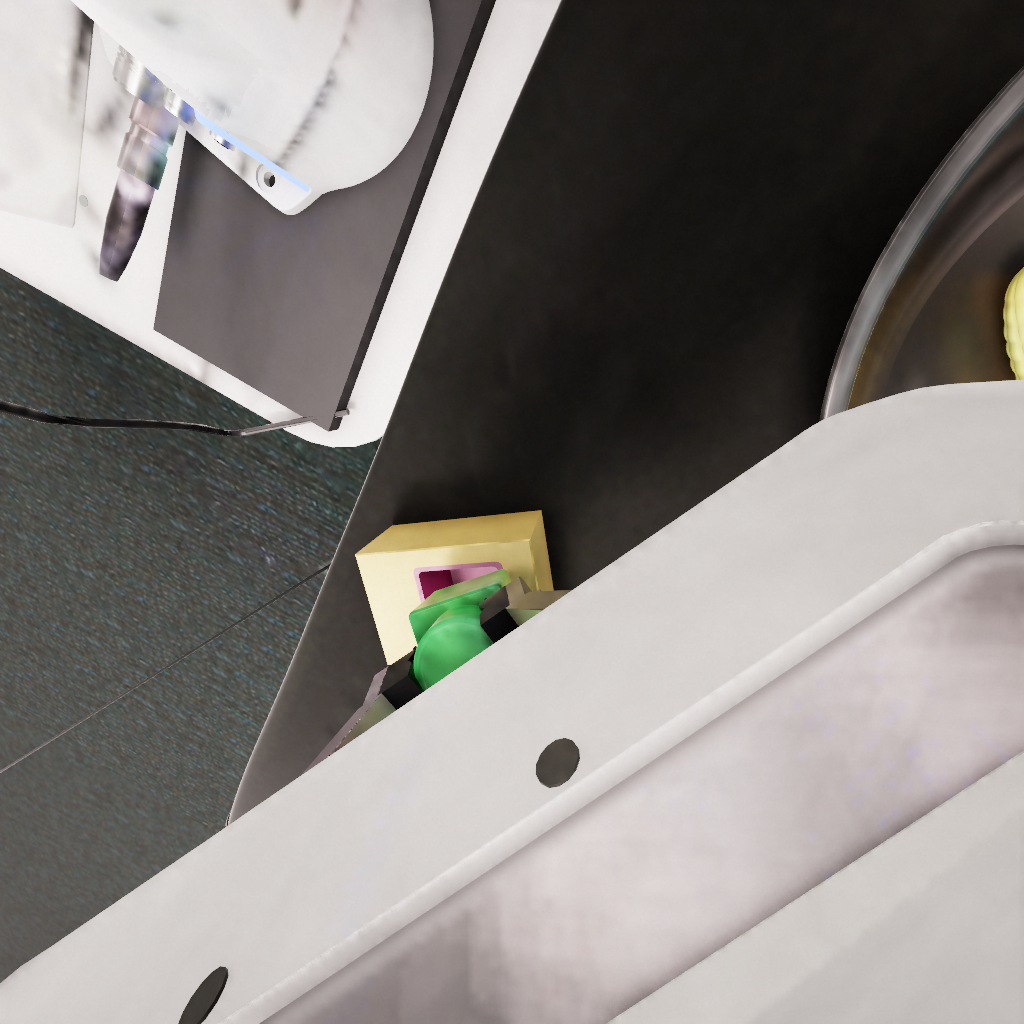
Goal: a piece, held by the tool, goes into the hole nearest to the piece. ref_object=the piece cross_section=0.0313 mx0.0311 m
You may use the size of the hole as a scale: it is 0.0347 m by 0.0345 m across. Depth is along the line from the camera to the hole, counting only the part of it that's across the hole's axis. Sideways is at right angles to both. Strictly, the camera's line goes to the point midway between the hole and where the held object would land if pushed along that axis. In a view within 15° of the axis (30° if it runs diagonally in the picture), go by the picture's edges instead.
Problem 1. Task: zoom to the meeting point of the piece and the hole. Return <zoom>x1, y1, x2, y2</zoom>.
<zoom>280, 450, 610, 780</zoom>
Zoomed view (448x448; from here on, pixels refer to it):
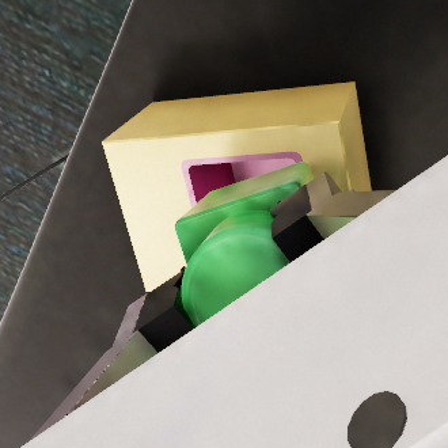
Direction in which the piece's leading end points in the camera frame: [0.04, 0.01, 1.00]
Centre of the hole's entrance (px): [251, 212]
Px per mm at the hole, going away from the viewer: 2.7
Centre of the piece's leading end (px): [273, 227]
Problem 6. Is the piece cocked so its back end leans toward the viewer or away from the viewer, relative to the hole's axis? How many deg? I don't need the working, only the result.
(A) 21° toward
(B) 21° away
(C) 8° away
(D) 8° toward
A
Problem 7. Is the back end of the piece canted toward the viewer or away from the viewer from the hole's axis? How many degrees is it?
21° toward
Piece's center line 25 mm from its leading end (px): [262, 251]
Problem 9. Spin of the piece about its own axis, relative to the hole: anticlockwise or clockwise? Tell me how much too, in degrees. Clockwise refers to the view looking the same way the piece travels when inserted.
11° anticlockwise
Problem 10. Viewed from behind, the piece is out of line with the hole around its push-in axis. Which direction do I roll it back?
Clockwise
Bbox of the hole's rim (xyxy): [186, 157, 314, 262]
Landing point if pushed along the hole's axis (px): [281, 210]
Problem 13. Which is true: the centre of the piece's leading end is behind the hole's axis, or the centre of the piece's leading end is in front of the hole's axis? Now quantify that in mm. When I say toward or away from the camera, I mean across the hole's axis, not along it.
5.5 mm in front
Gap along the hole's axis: 9.0 mm
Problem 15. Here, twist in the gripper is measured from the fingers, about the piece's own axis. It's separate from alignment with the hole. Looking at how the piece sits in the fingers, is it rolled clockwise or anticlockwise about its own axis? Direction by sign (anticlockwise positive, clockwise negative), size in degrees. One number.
-16
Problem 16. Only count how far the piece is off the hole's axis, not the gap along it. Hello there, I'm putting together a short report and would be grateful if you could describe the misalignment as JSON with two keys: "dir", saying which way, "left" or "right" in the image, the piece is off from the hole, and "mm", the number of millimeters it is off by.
{"dir": "right", "mm": 7.9}
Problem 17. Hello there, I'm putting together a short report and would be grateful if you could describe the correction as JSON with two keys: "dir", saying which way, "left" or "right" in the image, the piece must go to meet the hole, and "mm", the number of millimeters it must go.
{"dir": "left", "mm": 7.9}
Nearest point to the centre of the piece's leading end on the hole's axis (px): [242, 228]
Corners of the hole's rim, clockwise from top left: [186, 165], [295, 157], [314, 259], [211, 262]
